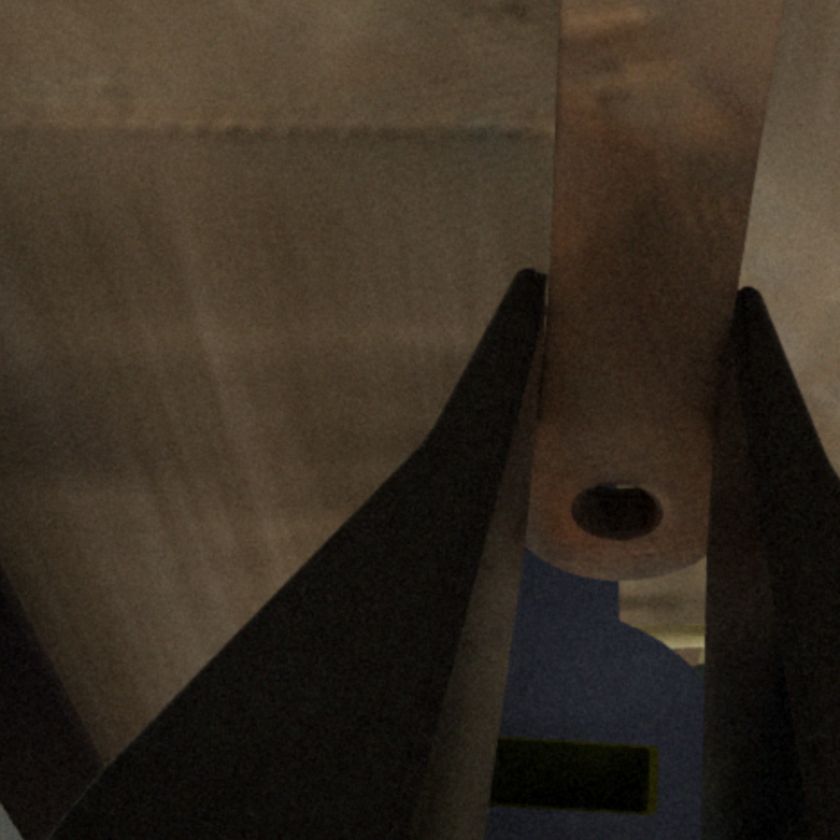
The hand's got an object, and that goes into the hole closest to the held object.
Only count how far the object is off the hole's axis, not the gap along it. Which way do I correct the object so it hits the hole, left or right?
left

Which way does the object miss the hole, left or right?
right

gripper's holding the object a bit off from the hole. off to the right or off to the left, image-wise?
to the right

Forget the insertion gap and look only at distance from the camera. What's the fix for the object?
Move it toward the camera.
